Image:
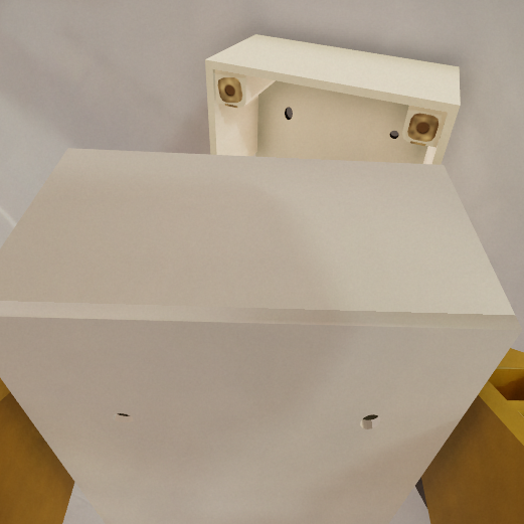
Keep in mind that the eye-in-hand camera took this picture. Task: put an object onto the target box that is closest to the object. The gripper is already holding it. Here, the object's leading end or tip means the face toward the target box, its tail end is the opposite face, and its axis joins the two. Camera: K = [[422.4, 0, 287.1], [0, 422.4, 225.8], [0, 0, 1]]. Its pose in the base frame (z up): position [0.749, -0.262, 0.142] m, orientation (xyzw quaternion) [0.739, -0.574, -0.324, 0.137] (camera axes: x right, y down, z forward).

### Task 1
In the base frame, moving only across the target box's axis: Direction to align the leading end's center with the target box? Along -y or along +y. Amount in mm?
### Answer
0.9 mm -y

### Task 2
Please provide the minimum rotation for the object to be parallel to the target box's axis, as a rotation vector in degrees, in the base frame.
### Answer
[-20, 0, 0]

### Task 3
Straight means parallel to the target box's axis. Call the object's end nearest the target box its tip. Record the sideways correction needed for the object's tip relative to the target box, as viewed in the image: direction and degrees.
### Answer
Right, 19°

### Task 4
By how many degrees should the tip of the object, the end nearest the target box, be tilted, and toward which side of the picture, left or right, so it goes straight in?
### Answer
19° to the right

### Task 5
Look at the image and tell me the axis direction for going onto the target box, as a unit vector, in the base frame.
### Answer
[0.00, 0.00, -1.00]

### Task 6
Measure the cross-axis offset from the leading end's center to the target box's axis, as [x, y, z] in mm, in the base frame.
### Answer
[0.2, -0.9, 0.0]

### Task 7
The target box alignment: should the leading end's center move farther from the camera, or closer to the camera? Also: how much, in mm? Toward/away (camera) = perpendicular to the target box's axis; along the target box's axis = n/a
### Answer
0.4 mm closer

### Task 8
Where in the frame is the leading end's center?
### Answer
[256, 337]

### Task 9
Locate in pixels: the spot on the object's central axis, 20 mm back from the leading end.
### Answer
[252, 411]

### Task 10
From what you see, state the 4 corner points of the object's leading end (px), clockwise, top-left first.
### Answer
[68, 148], [443, 164], [350, 432], [156, 429]

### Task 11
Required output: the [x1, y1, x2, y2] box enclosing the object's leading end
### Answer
[68, 148, 443, 432]

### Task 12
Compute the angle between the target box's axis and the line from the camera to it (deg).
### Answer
42

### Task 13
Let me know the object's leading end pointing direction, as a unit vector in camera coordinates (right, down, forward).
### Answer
[-0.01, -0.65, 0.76]

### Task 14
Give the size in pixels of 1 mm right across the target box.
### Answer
3.0

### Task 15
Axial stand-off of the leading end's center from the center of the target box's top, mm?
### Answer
41.4 mm

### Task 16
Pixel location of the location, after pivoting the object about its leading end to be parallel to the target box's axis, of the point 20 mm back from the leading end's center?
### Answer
[223, 405]

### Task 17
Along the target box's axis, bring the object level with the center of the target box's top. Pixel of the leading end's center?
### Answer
[302, 243]
